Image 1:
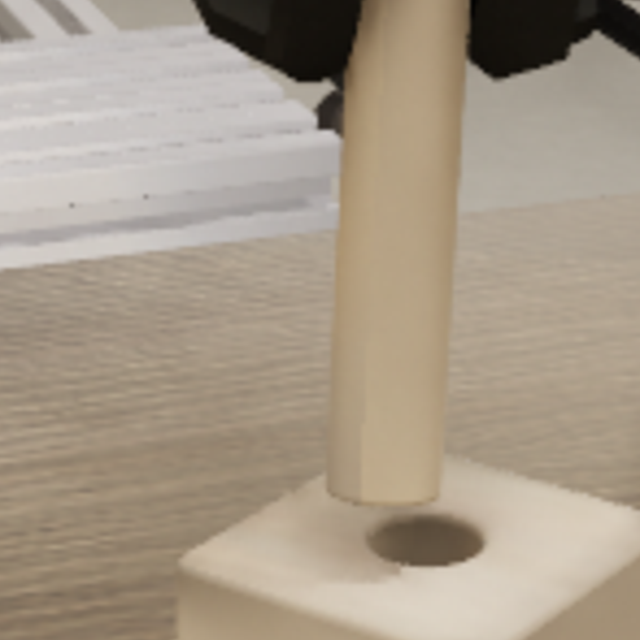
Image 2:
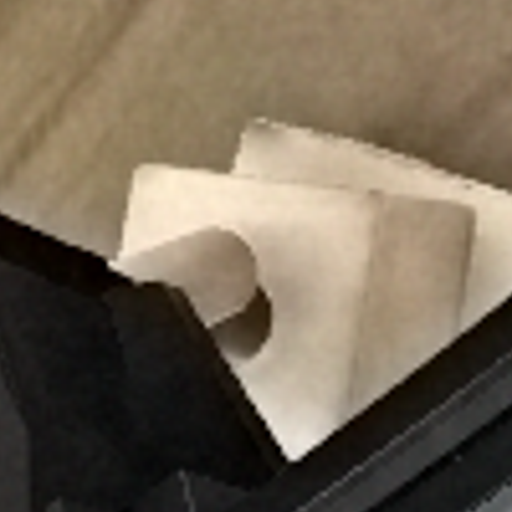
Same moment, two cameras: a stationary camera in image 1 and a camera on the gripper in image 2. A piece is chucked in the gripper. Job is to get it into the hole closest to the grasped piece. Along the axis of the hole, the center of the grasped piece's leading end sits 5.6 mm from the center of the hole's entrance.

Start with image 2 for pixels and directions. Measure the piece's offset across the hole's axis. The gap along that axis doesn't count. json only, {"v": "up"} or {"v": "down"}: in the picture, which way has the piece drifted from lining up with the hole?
{"v": "up"}
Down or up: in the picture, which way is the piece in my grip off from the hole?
up
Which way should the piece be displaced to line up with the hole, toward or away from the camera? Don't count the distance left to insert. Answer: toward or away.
away
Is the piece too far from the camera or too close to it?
Too close to the camera, by 1.5 mm.
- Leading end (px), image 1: [382, 495]
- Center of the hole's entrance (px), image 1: [425, 537]
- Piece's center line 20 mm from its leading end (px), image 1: [396, 247]
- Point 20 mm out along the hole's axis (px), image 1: [430, 311]
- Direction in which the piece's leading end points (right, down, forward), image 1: [-0.06, 0.98, 0.17]
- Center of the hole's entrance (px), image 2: [229, 317]
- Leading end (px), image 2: [217, 270]
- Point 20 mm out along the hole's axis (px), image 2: [124, 315]
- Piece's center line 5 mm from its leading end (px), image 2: [195, 280]
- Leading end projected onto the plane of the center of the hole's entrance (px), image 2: [244, 272]
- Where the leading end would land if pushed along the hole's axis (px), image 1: [381, 557]
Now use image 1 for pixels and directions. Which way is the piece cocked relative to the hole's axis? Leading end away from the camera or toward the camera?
Toward
